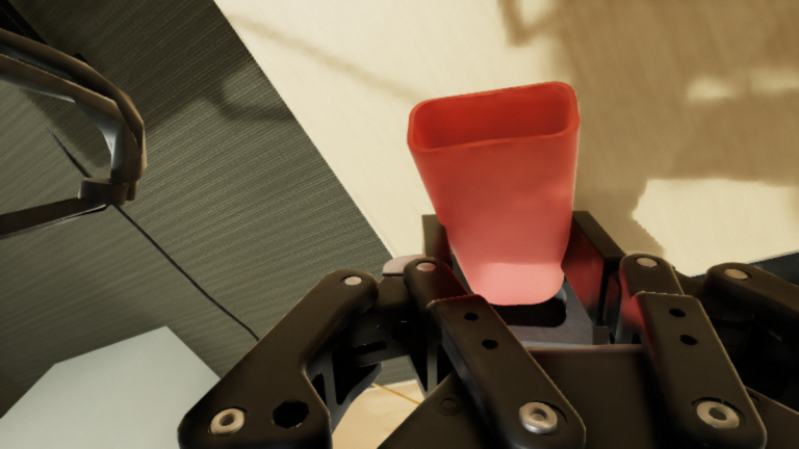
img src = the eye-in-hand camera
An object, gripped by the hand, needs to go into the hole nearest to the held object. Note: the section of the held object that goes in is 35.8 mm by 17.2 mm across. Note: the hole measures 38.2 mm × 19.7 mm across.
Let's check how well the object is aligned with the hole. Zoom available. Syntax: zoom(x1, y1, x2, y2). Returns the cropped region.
zoom(360, 50, 690, 380)
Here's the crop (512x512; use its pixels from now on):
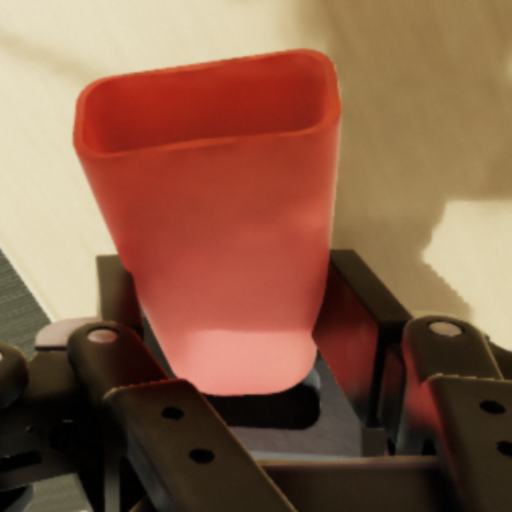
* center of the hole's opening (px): [245, 393]
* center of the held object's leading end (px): [244, 371]
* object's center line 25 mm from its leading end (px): [237, 329]
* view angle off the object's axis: 24°
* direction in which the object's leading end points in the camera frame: [0.26, 0.52, 0.81]
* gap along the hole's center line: 2 mm
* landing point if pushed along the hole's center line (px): [244, 375]
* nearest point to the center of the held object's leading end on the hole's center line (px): [245, 389]
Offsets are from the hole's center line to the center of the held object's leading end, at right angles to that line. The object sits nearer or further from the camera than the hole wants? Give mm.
Further, 5 mm.
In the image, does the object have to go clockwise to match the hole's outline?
Yes.
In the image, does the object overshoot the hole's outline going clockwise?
No.
